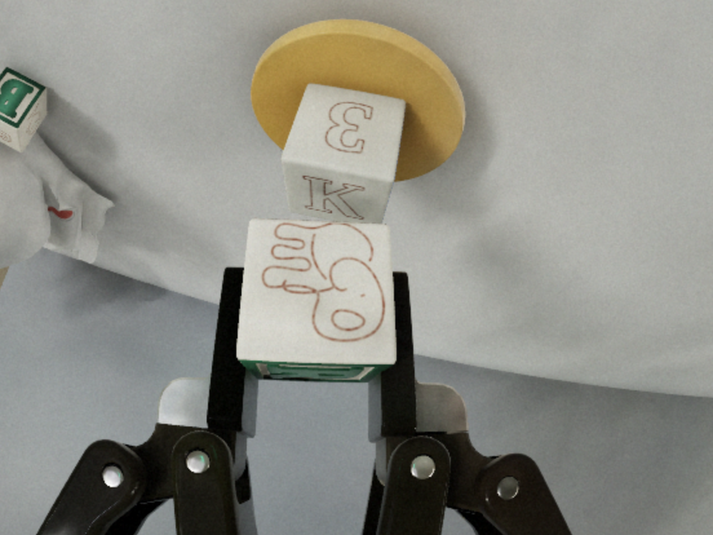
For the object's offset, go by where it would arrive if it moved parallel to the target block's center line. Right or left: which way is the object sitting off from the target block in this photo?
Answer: left
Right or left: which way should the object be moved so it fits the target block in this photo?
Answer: right
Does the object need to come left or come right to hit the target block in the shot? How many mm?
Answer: Right, 1.3 mm
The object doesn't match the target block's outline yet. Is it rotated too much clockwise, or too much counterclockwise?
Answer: It's rotated too much clockwise.
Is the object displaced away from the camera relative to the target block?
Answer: No
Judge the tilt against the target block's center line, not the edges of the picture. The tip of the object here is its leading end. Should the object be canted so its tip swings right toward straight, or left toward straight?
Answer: Right
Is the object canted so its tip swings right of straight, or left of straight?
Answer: Left
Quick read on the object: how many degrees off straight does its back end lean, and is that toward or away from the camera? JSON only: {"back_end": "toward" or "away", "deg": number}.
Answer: {"back_end": "toward", "deg": 3.9}
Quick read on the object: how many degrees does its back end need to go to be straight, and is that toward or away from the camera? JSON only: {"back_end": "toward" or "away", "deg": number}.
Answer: {"back_end": "away", "deg": 3.9}
